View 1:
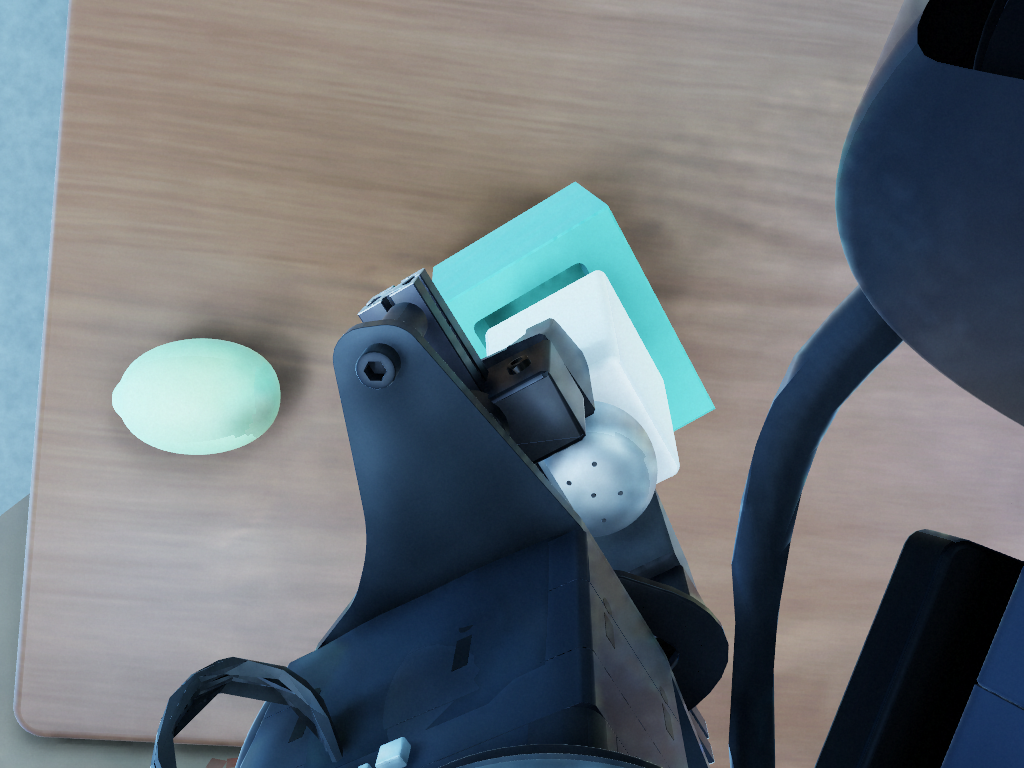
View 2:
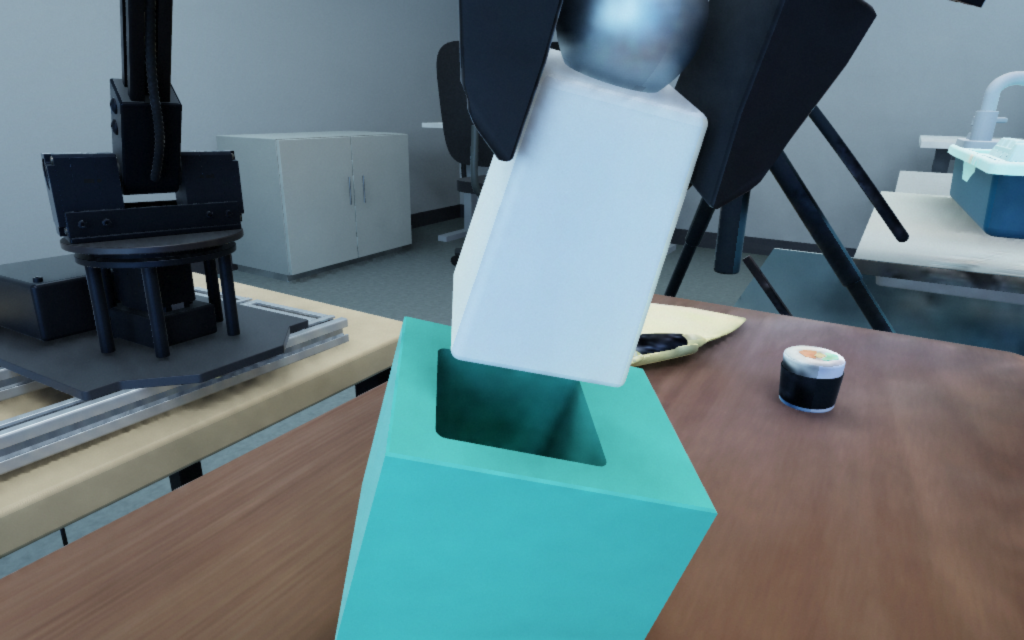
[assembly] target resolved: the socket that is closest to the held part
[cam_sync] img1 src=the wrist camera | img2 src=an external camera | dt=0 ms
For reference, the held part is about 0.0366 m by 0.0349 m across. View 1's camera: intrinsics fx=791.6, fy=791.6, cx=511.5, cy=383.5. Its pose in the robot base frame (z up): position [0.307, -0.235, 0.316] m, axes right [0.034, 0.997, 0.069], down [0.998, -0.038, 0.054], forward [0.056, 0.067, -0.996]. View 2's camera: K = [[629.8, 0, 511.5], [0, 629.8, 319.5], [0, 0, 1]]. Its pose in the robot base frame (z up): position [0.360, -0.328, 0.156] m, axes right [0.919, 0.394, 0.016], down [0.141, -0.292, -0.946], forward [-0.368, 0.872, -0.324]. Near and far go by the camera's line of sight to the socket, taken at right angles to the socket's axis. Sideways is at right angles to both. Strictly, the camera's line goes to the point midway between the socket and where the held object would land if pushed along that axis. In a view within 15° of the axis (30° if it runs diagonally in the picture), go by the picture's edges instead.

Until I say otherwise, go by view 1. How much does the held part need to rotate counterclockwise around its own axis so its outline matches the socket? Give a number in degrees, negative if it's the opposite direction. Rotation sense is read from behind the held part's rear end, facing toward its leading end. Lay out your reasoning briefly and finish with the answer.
Across its leading end, its midline runs from (517, 387) to (634, 326)
Matched to the socket, that would run from (517, 388) to (634, 326)
So it's rolled about 0°
So: 0
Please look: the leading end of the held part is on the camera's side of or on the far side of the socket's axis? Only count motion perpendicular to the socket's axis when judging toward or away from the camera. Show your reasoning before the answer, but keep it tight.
View 1: leading end at (574, 357), socket at (558, 347)
View 2: leading end at (531, 328), socket at (516, 402)
Let g be the gap along the axis, d the offset away from view 1's camera, and s the offset to the right in view 1
s ≈ 3.0 mm
In view 1 it looks 4.1 mm out along the axis: 0.33 g + 0.94 d - 0.02 s = 4.1
In view 2 it looks 16.5 mm out along the axis: 0.85 g + 0.1 d + 0.52 s = 16.5
Solving: g = 17.8 mm, d = -1.8 mm
So: Camera's side
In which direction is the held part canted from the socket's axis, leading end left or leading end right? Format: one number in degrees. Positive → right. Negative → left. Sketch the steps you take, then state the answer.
Leading end at (574, 357)
50 mm back along its center line: (585, 438)
If it were straight, that would be at (611, 435)
The difference has a component of 25.5 px left
At about 4.9 px/mm, that's 25.5 / 4.9 = 5.2 mm
Its rear end leans asin(5.2 / 50) = 6° that way, so its leading end points right
So: 6
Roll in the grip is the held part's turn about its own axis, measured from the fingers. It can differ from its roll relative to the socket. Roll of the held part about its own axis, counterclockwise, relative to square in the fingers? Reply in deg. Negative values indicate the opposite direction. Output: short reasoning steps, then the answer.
Across its leading end, its midline runs from (517, 387) to (634, 326)
Square in the fingers, that would run from (517, 387) to (634, 326)
So it's rolled about 0°
So: 0
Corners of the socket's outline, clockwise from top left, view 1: (470, 325), (582, 259), (643, 369), (536, 429)
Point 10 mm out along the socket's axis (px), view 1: (563, 359)
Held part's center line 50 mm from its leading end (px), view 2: (606, 105)
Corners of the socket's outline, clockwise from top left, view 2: (437, 346), (578, 376), (608, 468), (435, 436)
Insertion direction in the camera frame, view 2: [-0.29, 0.86, 0.42]
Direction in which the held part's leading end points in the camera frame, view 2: [-0.26, 0.82, 0.51]
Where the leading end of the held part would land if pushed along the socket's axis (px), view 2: (508, 393)
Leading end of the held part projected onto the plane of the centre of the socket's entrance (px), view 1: (565, 337)
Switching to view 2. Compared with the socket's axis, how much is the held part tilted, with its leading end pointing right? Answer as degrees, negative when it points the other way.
1
